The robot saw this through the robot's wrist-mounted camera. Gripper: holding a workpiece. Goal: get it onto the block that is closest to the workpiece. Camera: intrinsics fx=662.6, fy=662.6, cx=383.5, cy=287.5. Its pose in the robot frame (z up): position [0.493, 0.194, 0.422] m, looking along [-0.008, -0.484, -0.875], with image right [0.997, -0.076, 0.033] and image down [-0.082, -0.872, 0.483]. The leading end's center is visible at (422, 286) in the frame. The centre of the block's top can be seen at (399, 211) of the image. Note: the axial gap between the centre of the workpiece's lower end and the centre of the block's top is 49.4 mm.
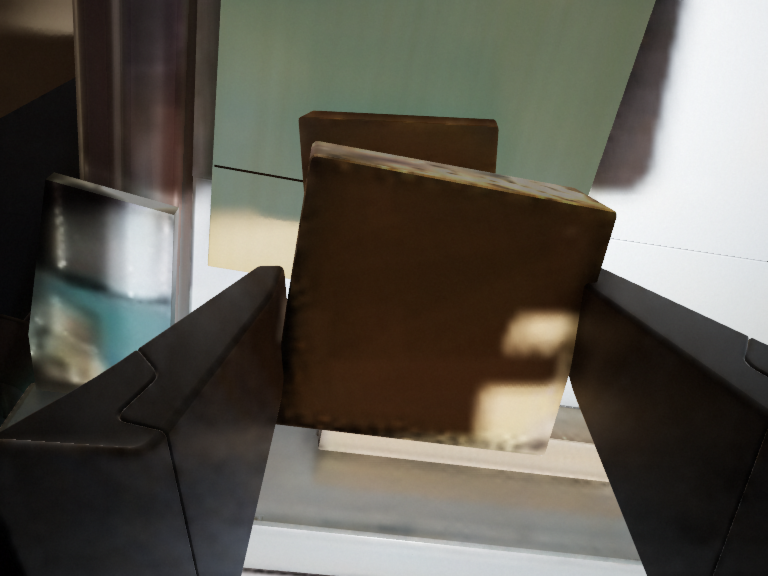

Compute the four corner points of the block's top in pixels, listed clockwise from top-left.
(296, 118), (501, 113), (488, 293), (310, 298)
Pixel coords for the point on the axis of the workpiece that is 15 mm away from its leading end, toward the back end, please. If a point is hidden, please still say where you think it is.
(427, 332)
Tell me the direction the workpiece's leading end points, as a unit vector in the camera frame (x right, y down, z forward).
[-0.01, -0.48, 0.88]
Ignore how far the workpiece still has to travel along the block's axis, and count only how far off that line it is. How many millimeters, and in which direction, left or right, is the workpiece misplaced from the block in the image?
2 mm, right
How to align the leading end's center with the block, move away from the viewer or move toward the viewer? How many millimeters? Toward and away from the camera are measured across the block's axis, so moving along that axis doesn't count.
away, 6 mm
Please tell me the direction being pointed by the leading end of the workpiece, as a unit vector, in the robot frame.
[0.03, -0.01, -1.00]
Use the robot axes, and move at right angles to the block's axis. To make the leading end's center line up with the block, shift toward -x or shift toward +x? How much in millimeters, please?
-x, 2 mm
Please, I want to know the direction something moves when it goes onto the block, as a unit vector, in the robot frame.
[0.00, 0.00, -1.00]
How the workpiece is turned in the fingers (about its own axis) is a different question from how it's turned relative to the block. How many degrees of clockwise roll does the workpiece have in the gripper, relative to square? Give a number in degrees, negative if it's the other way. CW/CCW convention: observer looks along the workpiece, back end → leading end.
11
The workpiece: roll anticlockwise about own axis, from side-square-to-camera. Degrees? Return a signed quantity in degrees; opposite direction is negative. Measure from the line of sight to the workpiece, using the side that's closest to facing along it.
-19
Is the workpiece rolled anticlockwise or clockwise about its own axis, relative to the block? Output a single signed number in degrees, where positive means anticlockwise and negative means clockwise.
-12
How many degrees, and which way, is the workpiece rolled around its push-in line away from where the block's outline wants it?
12° clockwise.
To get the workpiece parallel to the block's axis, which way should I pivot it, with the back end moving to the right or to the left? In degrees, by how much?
right, 1°
